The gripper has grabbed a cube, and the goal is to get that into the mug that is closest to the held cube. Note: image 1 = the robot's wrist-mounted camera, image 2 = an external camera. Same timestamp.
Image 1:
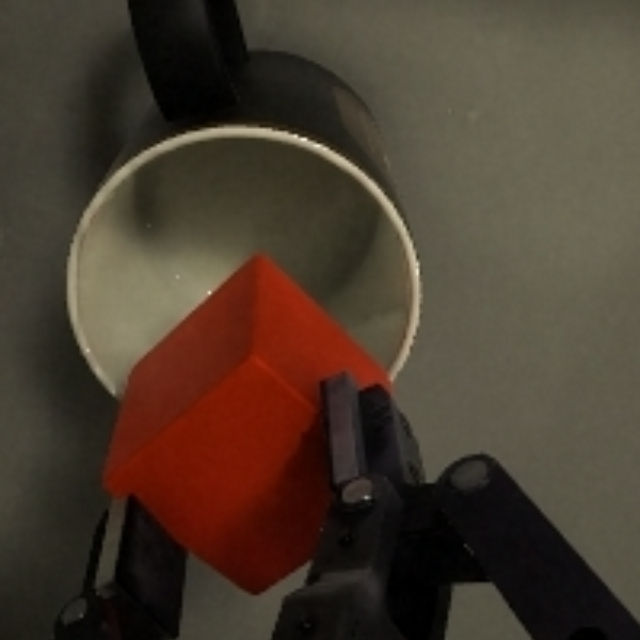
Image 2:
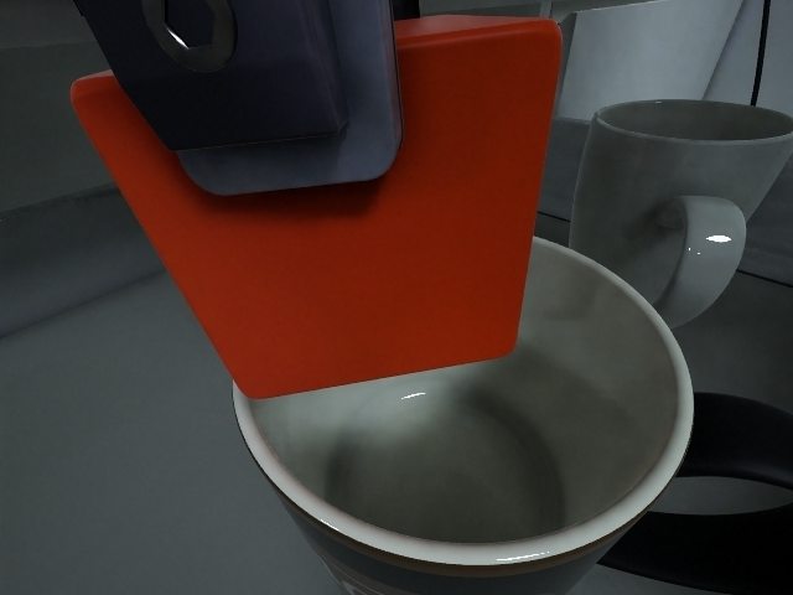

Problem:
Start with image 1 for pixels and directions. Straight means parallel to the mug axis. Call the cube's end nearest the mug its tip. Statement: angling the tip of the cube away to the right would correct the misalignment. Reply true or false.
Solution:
true

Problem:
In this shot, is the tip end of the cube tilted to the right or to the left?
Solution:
It's tilted to the left.

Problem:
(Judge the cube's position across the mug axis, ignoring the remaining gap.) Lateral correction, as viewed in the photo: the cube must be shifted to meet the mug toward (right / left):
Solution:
Left

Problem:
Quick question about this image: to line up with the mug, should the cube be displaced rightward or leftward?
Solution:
It should be displaced leftward.

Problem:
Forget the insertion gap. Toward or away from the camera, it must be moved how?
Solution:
Toward the camera

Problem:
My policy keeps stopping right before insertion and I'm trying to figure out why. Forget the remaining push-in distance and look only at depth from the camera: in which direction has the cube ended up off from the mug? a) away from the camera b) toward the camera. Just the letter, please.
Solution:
a

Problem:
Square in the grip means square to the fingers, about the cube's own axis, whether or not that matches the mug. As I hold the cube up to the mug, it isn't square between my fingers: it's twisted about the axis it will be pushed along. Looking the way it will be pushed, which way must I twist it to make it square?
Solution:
Clockwise

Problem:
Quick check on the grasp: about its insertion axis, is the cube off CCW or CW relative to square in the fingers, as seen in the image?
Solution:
CCW

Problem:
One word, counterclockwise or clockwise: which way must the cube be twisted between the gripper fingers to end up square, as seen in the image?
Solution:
clockwise
